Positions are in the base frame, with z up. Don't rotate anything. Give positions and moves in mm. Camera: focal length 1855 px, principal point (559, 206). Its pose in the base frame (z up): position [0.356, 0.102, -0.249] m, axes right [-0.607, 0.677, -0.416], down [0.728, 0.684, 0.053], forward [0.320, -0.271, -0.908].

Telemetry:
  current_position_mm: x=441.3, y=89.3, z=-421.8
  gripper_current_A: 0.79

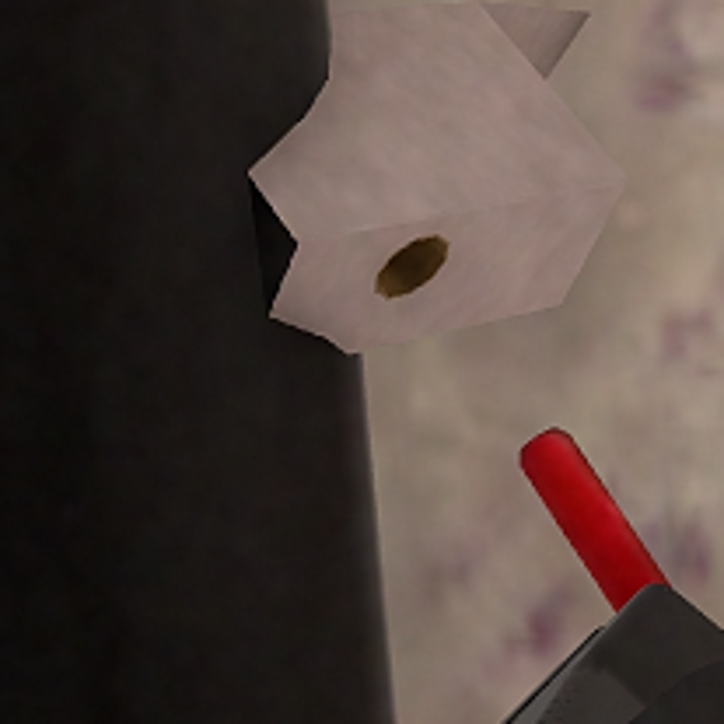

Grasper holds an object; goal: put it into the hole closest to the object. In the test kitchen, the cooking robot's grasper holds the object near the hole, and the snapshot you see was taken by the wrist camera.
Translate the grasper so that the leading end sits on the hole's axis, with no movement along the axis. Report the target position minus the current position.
x=-1.6, y=-0.6, z=2.5
